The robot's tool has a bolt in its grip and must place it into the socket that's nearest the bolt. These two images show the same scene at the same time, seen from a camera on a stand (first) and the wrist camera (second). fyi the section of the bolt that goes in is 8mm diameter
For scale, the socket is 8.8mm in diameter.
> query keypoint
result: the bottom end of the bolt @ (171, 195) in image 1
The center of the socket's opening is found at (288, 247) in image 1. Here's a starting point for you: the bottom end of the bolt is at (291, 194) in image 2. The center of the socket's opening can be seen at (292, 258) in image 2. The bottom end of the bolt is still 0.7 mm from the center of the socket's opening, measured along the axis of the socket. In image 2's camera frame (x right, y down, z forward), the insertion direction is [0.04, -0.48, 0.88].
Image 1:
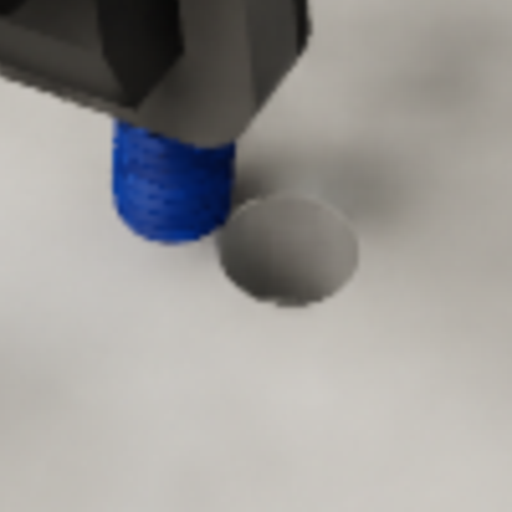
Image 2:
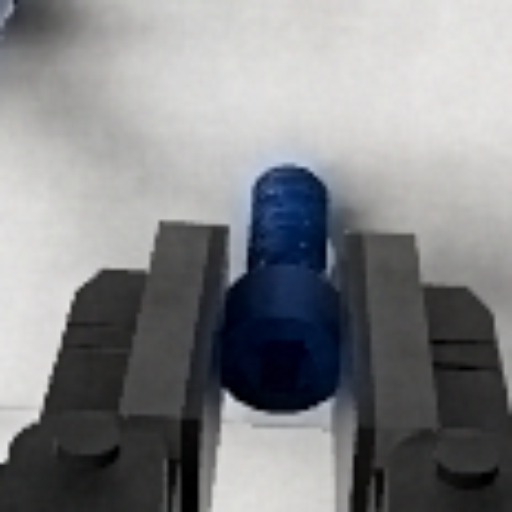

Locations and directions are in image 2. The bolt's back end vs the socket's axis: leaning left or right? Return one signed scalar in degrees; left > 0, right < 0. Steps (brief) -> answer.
Leading end at (291, 194)
20 mm back along its center line: (283, 312)
If it were straight, that would be at (284, 295)
The difference has a component of 0.1 px left
At about 10.25 px/mm, that's 0.1 / 10.25 = 0.0 mm
Its back end leans asin(0.0 / 20) = 0° that way
Final answer: 0

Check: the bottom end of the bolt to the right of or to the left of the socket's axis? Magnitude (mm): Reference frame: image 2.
0.6 mm left

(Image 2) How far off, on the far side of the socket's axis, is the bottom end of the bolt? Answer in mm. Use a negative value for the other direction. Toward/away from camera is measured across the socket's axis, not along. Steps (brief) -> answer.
Image 2: leading end at (291, 194), socket at (292, 258)
Image 1: leading end at (171, 195), socket at (288, 247)
Let g be the gap along the axis, d the offset away from image 2's camera, and s the offset to the right in image 2
s ≈ -0.6 mm
In image 2 it looks -6.8 mm out along the axis: 0.52 g + 0.85 d = -6.8
In image 1 it looks 3.1 mm out along the axis: 0.69 g - 0.35 d + 0.64 s = 3.1
Solving: g = 0.8 mm, d = -8.5 mm
Final answer: -8.5

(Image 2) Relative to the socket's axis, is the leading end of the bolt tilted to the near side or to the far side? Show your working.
If it were straight, the bolt would be seen about 29° from end-on
It's seen about 35° from end-on
Its back end leans 35 - 29 = 6° to the far side, so its leading end points to the near side
Final answer: near side
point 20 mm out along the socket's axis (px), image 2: (285, 362)
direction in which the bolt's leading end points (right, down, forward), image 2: [0.05, -0.57, 0.82]
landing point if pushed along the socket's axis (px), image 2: (291, 191)
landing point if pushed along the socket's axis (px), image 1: (172, 203)

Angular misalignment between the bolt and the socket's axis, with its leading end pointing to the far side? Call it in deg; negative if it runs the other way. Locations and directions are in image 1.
+3
